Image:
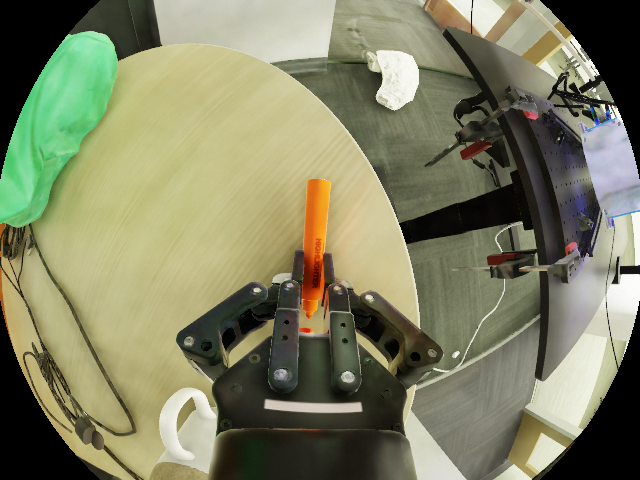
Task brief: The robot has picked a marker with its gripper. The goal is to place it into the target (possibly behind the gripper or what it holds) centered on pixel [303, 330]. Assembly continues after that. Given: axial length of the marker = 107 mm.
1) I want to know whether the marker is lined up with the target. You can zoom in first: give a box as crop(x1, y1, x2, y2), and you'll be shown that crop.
crop(260, 250, 360, 350)
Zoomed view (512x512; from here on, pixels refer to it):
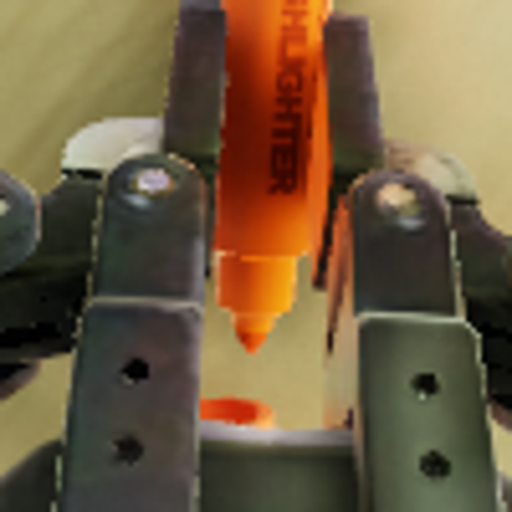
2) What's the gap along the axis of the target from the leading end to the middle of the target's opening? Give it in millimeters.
9.0 mm
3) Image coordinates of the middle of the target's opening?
(220, 412)
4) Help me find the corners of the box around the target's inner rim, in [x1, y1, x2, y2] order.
[181, 400, 259, 425]
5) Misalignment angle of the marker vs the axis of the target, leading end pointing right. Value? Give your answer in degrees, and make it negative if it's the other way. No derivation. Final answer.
-5
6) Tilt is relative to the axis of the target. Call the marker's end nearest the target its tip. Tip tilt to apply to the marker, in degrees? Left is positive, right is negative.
-5°
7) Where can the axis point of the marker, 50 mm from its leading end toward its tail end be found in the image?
(273, 32)
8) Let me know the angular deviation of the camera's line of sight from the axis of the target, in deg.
71°
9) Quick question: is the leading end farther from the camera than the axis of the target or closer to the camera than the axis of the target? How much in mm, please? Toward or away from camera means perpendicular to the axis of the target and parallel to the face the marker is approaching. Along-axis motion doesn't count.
Unclear from this view: probably between 4.0 mm closer and 7.0 mm farther. A closer look or another angle would help.
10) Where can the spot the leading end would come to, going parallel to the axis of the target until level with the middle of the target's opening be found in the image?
(251, 412)
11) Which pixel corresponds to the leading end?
(250, 357)
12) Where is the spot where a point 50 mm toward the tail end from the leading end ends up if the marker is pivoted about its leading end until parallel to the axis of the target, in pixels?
(243, 30)
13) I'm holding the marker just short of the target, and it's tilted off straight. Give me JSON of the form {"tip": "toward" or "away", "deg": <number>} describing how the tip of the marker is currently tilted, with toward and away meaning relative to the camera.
{"tip": "away", "deg": 5}
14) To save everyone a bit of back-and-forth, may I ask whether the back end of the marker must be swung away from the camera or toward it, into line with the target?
Away
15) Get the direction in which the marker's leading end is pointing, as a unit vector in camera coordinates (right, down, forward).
[-0.07, 1.00, 0.01]
